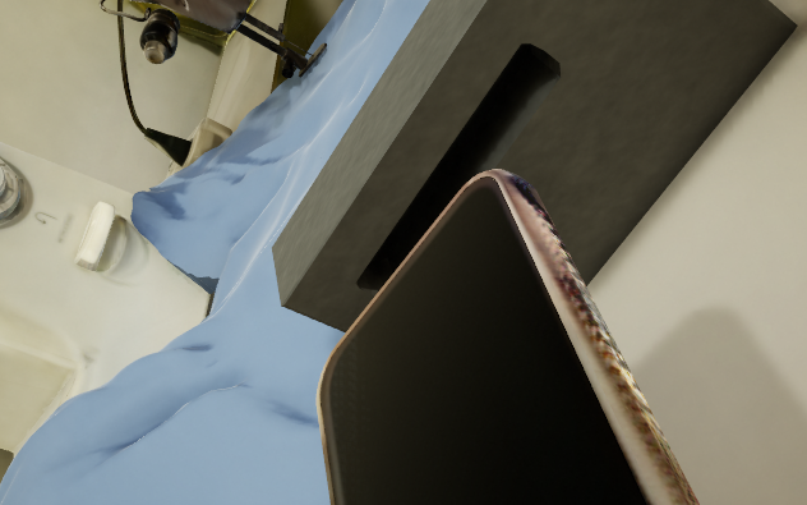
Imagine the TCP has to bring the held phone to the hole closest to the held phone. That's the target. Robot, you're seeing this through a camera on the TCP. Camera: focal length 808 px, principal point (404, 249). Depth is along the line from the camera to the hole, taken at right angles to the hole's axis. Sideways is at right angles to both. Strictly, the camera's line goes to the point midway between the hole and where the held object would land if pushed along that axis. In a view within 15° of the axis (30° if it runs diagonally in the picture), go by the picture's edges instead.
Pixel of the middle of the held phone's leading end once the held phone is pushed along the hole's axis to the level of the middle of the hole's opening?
(386, 221)
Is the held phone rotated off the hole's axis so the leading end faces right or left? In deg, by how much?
right, 5.0°
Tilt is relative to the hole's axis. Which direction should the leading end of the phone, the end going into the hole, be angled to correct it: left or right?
left
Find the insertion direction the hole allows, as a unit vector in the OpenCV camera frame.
[-0.22, -0.49, 0.84]
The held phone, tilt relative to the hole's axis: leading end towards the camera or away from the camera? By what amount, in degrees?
towards, 4.4°
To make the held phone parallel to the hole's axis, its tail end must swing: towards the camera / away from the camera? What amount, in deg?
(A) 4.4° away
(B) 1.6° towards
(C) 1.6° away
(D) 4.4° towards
D
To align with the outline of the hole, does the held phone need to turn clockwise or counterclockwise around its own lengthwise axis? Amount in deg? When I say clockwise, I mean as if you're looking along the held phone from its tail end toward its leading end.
clockwise, 0.3°
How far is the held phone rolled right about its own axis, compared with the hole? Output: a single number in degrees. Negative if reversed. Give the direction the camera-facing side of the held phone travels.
-0.3
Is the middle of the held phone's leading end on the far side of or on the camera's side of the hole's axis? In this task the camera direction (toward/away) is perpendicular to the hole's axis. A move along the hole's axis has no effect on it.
far side
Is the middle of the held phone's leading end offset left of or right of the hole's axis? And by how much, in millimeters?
left, 22.8 mm
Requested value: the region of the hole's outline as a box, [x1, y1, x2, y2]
[356, 45, 560, 297]
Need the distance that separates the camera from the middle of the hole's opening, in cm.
23.1 cm
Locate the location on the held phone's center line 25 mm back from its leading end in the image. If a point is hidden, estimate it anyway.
(428, 342)
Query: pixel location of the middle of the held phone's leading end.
(409, 275)
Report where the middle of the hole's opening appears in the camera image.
(455, 181)
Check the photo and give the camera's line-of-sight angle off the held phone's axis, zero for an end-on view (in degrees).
39.6°
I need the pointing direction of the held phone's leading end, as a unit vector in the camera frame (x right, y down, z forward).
[-0.17, -0.59, 0.79]
